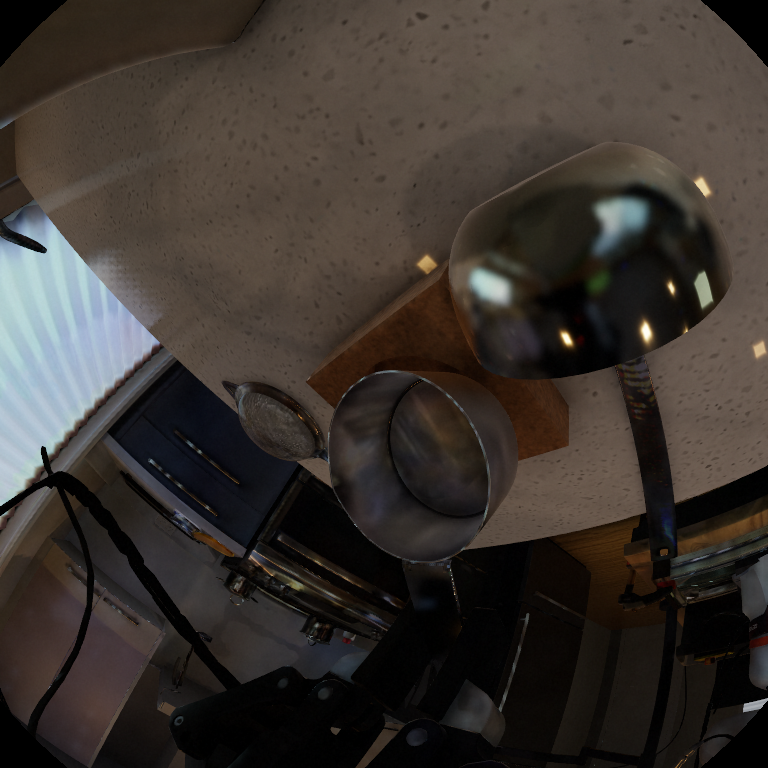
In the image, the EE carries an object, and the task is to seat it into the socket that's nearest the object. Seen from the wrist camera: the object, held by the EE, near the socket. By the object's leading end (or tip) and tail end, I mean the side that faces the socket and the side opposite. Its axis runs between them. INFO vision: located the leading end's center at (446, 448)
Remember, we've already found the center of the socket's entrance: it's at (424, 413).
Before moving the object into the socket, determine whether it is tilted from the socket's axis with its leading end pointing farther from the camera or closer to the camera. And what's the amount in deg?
farther, 27°
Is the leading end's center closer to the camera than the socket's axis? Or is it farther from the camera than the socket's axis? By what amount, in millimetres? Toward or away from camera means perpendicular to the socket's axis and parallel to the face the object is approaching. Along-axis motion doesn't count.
closer, 12.2 mm
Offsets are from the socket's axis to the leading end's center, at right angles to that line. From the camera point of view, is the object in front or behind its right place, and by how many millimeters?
In front, 12.2 mm
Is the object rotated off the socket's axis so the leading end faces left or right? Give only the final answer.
right
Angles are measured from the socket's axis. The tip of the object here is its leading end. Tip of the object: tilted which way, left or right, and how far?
26° to the right
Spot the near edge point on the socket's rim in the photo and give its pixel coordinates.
(440, 361)
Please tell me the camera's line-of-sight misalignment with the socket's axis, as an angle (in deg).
50°
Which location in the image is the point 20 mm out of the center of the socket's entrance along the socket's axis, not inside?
(408, 452)
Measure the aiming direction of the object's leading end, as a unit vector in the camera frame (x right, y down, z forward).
[0.65, -0.09, 0.75]
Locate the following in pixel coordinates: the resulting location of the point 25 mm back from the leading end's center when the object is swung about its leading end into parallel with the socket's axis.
(423, 513)
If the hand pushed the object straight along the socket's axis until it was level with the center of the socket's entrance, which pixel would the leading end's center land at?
(461, 404)
